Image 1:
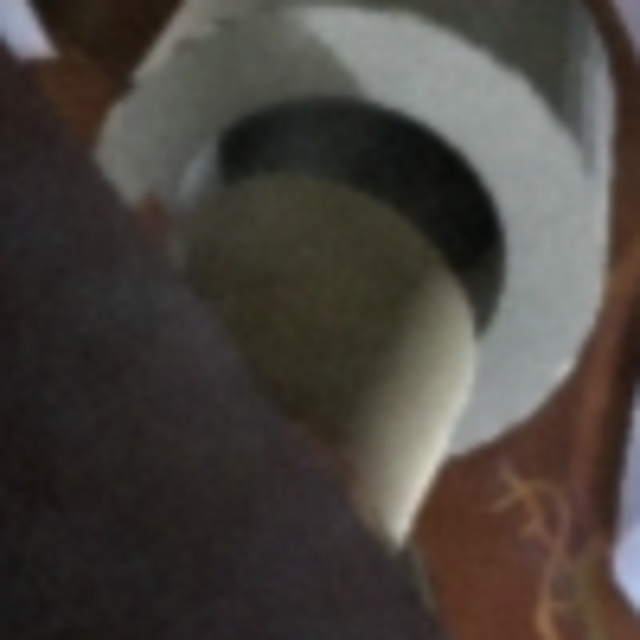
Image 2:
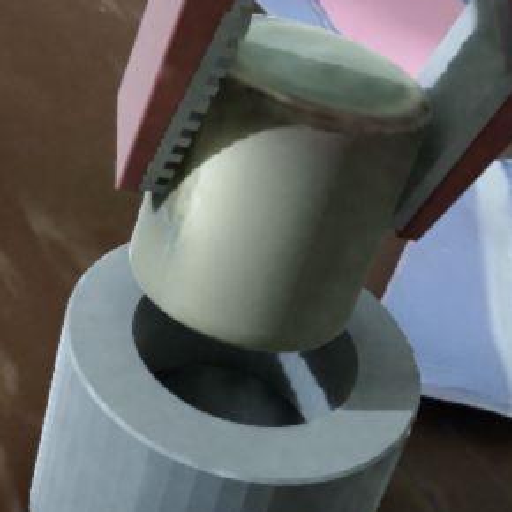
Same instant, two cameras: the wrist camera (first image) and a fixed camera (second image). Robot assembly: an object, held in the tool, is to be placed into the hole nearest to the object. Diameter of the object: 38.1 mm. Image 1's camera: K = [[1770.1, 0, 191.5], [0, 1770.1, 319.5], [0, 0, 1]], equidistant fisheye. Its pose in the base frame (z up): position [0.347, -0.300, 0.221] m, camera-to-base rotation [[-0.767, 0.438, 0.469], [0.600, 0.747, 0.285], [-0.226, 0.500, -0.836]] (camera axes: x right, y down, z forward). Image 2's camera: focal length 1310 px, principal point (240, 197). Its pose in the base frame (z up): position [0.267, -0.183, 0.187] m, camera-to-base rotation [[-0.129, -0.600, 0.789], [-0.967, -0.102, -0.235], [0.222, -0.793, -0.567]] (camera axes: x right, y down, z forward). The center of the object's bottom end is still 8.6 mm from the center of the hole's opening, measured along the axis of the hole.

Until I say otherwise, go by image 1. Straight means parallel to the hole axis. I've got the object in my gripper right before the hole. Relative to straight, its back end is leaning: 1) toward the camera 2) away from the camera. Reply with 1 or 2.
2
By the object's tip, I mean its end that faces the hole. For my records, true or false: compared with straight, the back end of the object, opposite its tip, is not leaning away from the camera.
False
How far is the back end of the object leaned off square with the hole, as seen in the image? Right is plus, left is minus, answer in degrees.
-8°
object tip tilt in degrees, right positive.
8
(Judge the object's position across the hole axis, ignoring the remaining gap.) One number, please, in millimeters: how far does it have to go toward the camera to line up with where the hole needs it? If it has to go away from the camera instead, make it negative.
+5 mm
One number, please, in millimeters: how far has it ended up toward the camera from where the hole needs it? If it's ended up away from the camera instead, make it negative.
-5 mm
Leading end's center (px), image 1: (312, 324)
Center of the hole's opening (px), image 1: (338, 252)
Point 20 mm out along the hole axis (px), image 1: (308, 341)
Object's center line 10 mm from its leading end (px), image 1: (283, 369)
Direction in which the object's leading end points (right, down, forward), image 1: [0.36, -0.48, 0.80]
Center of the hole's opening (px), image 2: (246, 341)
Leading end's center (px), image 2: (238, 285)
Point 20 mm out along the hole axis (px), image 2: (275, 249)
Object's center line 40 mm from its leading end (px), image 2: (314, 71)
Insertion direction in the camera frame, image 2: [-0.22, 0.79, 0.57]
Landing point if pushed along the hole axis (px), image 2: (227, 323)
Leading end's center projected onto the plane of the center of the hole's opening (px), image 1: (324, 287)
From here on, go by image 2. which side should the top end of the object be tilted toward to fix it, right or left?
left
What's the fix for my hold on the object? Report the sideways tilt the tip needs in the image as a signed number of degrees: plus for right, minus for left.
3°
